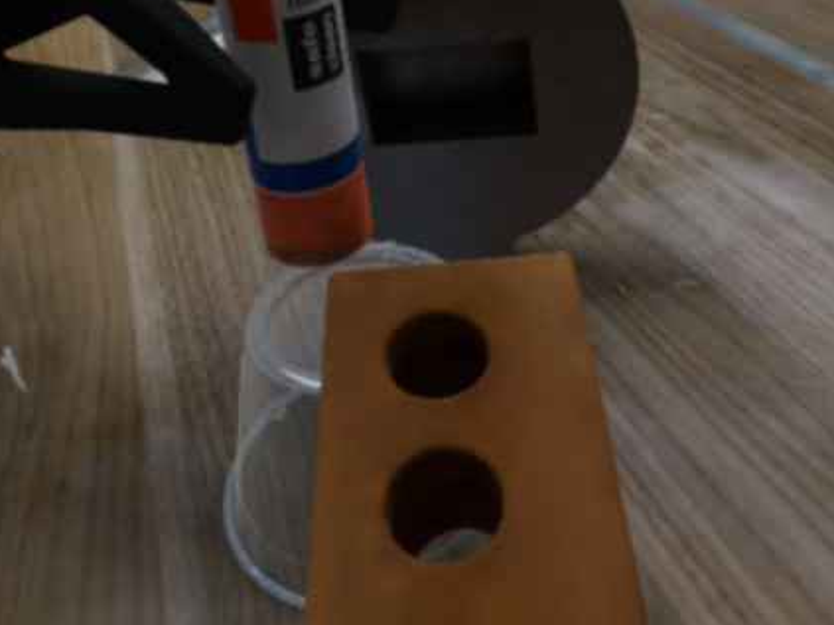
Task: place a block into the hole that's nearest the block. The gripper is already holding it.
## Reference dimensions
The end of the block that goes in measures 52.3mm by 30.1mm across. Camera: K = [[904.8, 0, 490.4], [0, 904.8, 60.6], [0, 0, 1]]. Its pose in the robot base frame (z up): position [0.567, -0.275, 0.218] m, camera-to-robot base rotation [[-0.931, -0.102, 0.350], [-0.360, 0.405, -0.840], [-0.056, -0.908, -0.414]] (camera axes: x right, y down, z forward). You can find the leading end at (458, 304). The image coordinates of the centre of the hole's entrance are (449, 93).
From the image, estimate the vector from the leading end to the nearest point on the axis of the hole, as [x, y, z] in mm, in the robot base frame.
[-0.5, -0.2, -0.5]
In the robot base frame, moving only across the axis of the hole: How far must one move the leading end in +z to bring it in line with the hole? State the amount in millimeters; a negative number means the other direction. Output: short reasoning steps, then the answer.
Move right ≈ 0.5 mm, along [-0.91, -0.42, -0.03]
Move away from the camera ≈ 0.5 mm, along [0.02, 0.01, -1.00]
z: 0.5 × -0.03 + 0.5 × -1.0 = -0.5 mm
=> -0.5
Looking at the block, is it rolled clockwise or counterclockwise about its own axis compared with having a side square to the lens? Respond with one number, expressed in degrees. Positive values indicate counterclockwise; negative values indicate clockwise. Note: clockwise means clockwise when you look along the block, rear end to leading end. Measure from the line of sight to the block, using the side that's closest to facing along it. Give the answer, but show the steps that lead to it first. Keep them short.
Across its leading end, its midline runs from (337, 314) to (578, 294)
Square to the camera, that would run from (337, 313) to (578, 295)
So it's rolled about 0°
=> 0
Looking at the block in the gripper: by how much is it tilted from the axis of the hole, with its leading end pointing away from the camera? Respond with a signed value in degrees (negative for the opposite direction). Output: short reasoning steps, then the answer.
Leading end at (458, 304)
50 mm back along its center line: (473, 544)
If it were straight, that would be at (469, 503)
The difference has a component of 48.8 px away from the camera
At about 4.16 px/mm, that's 48.8 / 4.16 = 11.7 mm
Its rear end leans asin(11.7 / 50) = 14° that way, so its leading end points toward the camera
=> -14
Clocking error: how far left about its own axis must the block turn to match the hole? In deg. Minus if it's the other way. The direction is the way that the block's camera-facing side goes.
0
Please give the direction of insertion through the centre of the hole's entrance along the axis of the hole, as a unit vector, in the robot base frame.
[0.42, -0.91, 0.00]
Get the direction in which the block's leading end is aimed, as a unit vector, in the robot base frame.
[0.41, -0.88, 0.23]
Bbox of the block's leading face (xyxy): [328, 249, 581, 355]
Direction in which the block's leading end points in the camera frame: [-0.08, -0.61, 0.79]
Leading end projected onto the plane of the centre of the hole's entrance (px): (447, 92)
